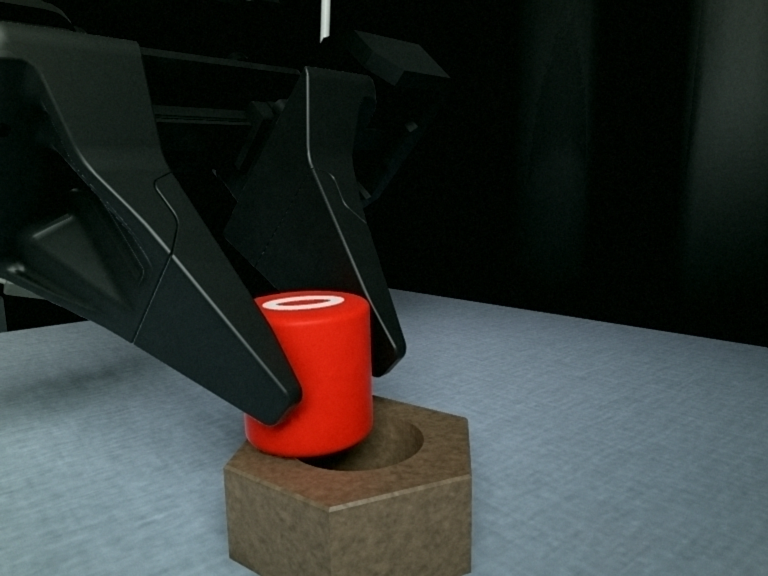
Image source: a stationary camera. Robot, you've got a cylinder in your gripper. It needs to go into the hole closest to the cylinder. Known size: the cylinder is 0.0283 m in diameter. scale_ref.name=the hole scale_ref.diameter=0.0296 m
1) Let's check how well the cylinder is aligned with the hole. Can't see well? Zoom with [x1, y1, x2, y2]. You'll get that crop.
[50, 100, 480, 530]
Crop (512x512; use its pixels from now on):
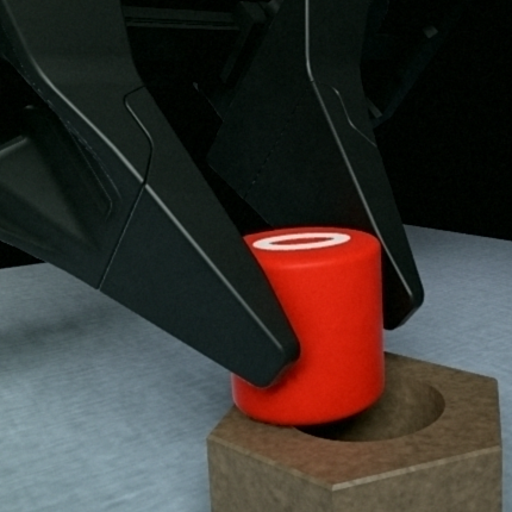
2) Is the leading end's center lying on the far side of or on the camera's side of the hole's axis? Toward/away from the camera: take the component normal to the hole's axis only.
Far side
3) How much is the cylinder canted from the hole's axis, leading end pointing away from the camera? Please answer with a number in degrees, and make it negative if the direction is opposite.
+2
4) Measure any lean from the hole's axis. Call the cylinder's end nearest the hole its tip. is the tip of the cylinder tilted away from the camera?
yes
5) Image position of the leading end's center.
(310, 391)
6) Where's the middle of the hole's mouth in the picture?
(364, 403)
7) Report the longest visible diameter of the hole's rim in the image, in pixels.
161 px
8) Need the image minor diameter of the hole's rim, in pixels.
69 px
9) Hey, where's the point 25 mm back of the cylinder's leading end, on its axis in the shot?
(303, 264)
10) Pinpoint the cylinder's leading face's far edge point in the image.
(311, 362)
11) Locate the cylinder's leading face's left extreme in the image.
(233, 396)
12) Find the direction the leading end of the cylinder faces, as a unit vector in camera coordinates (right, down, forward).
[0.02, 0.98, 0.20]
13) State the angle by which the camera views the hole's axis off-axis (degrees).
66°
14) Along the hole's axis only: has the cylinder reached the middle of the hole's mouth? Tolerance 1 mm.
Yes
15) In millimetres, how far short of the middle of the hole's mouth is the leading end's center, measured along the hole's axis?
0.9 mm
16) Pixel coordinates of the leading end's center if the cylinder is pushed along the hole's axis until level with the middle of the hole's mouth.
(310, 396)
